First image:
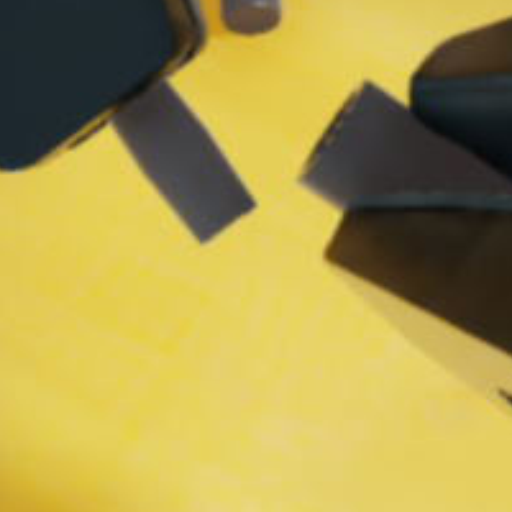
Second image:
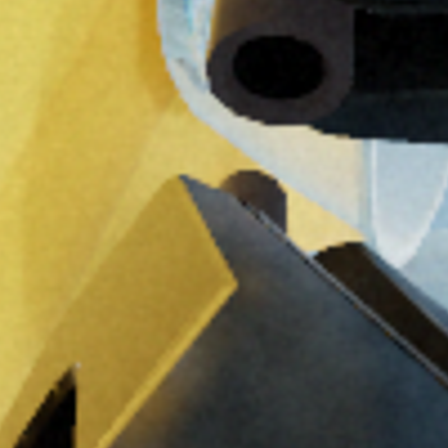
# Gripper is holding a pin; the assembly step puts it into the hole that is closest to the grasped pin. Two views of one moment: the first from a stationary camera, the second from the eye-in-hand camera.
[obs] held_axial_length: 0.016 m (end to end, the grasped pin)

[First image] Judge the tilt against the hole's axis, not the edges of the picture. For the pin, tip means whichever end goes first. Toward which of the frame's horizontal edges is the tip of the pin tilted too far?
Toward the bottom edge

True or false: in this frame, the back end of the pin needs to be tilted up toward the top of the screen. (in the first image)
False

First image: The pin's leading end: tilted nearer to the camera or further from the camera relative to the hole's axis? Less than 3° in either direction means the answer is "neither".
Nearer

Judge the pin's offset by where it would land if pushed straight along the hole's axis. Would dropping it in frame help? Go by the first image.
No

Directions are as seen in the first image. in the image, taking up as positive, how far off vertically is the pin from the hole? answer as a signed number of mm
-9 mm

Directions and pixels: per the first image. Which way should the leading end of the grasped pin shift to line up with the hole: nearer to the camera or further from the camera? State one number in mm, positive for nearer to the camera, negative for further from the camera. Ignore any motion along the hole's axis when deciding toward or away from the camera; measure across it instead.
-2
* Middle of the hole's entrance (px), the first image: [330, 130]
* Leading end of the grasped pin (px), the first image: [230, 225]
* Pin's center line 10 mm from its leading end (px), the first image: [139, 103]
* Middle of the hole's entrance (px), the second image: [277, 75]
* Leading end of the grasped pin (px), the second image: [250, 202]
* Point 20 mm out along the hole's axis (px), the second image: [252, 359]
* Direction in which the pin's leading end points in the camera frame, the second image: [0.01, -0.31, 0.95]
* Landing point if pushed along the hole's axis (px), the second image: [252, 177]
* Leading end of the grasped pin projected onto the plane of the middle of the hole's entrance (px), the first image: [256, 243]
